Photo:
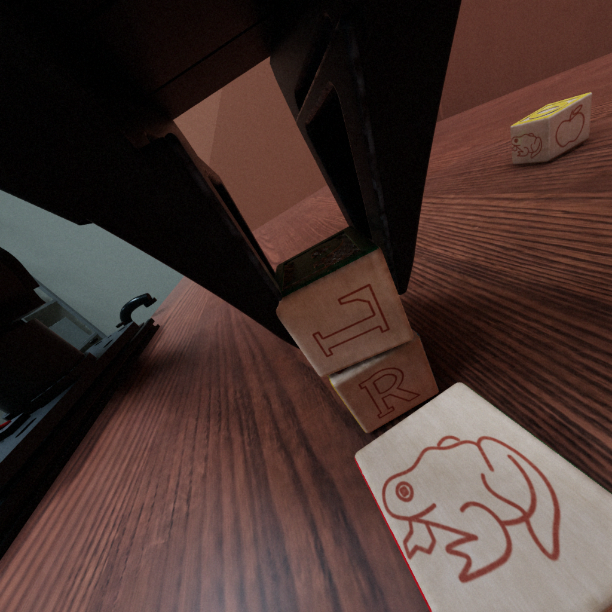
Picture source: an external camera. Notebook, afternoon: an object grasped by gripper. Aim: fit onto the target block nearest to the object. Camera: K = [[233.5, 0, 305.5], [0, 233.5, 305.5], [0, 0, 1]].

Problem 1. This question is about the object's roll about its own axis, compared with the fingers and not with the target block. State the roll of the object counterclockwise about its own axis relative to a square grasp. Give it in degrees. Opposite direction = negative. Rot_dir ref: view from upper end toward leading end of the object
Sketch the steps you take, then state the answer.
Across its leading end, its midline runs from [316, 349] to [396, 313]
Square in the fingers, that would run from [317, 352] to [393, 310]
So it's rolled about 8° clockwise
So: -8
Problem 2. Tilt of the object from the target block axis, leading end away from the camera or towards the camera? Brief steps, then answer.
Leading end at [354, 331]
20 mm back along its center line: [330, 285]
If it were straight, that would be at [330, 285]
The difference has a component of 0.8 px away from the camera
At about 1.44 px/mm, that's 0.8 / 1.44 = 0.6 mm
Its upper end leans asin(0.6 / 20) = 2° that way, so its leading end points towards the camera
So: Towards
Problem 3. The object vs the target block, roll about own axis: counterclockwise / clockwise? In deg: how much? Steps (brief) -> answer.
Across its leading end, its midline runs from [316, 349] to [396, 313]
Matched to the target block, that would run from [317, 353] to [392, 309]
So it's rolled about 10° clockwise
So: Clockwise, 10°
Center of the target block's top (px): [354, 333]
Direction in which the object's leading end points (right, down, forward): [0.47, 0.77, 0.44]
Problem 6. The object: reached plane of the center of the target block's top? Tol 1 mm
Yes
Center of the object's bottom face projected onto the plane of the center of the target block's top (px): [355, 332]
